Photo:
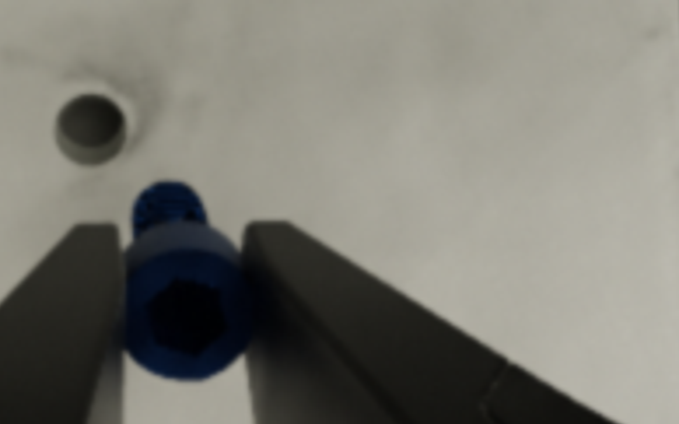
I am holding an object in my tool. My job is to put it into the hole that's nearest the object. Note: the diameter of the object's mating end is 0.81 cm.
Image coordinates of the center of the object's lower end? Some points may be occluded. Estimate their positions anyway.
(167, 214)

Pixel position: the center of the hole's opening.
(90, 130)

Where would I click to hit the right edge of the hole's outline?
(126, 129)

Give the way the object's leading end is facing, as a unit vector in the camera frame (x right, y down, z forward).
[-0.02, -0.24, 0.97]

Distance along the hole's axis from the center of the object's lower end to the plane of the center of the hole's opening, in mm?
Hard to tell when looking along the axis: roughly 14 to 30 mm. A look from the side would settle it.

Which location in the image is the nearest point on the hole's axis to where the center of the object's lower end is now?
(90, 154)

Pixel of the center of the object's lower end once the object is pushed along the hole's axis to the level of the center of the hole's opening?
(158, 182)

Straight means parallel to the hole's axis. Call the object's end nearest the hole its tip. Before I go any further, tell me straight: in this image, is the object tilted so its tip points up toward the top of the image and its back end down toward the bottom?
Yes

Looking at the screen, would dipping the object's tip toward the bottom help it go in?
Yes

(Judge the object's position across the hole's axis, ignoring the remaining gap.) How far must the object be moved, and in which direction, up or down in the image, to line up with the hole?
6.7 mm up

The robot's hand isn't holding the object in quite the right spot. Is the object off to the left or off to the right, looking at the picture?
It's off to the right.

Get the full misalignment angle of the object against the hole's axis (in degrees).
6.2°
